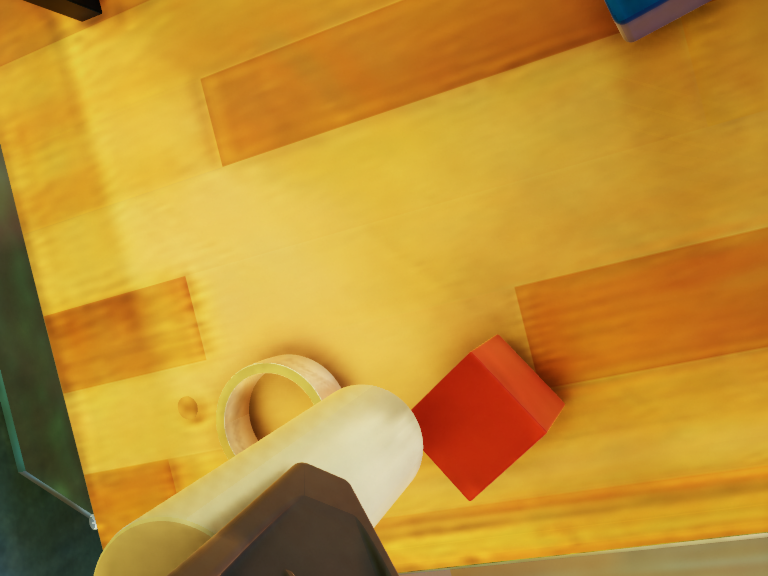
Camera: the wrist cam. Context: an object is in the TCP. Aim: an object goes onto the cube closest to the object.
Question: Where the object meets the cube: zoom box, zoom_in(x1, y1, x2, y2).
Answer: zoom_in(210, 156, 630, 576)
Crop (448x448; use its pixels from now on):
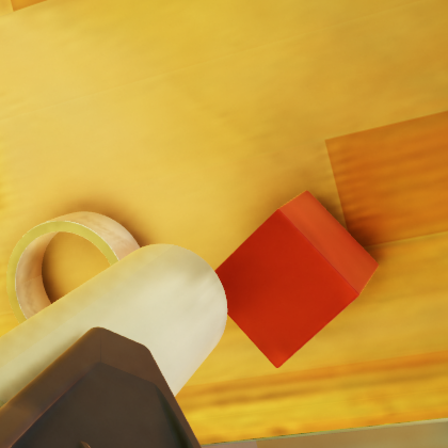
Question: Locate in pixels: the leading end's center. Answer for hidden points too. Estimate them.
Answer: (167, 304)
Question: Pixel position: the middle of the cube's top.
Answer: (277, 290)
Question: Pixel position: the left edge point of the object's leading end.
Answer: (109, 299)
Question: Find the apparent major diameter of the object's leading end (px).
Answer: 127 px
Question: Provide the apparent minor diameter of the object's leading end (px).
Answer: 115 px
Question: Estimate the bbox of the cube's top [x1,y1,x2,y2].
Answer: [198, 207, 360, 370]
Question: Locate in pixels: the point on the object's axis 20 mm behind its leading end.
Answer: (137, 331)
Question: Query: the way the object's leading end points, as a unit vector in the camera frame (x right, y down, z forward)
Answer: [0.29, -0.11, 0.95]
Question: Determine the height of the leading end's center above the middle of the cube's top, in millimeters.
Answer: 20.6 mm
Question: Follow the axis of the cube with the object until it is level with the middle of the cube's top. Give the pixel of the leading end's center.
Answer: (199, 282)
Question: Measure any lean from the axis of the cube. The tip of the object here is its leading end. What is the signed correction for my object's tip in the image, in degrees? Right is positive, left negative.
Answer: 4°
